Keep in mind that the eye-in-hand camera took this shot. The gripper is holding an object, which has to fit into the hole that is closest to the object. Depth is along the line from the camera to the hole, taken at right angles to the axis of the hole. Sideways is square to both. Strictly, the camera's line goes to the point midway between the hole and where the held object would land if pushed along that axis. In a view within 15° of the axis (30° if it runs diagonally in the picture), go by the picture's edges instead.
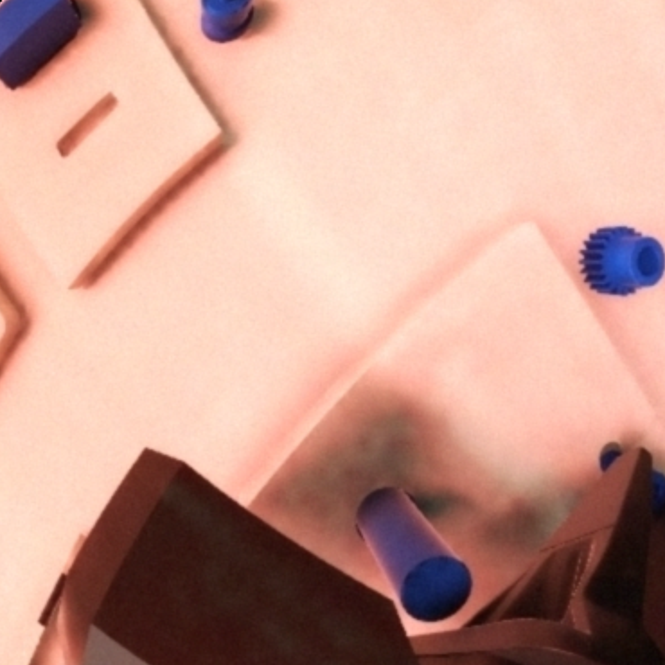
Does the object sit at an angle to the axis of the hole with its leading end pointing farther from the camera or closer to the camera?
farther

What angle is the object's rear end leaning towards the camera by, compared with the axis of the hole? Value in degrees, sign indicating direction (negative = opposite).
16

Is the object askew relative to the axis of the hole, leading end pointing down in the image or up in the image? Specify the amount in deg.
up, 6 degrees

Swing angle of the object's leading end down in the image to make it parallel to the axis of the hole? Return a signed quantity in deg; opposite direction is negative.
6

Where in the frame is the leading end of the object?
(611, 461)

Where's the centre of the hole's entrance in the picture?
(610, 455)

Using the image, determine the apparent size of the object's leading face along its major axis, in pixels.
26 px

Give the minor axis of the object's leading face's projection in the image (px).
22 px

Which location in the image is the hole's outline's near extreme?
(601, 450)

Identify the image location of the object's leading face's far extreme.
(621, 466)

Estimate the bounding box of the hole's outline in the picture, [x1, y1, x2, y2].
[599, 442, 621, 468]

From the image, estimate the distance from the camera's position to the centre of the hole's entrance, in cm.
16.4 cm

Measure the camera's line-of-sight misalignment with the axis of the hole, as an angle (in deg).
44 degrees

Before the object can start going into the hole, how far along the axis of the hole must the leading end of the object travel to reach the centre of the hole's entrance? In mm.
2 mm

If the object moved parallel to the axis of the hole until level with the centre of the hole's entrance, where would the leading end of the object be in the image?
(607, 460)
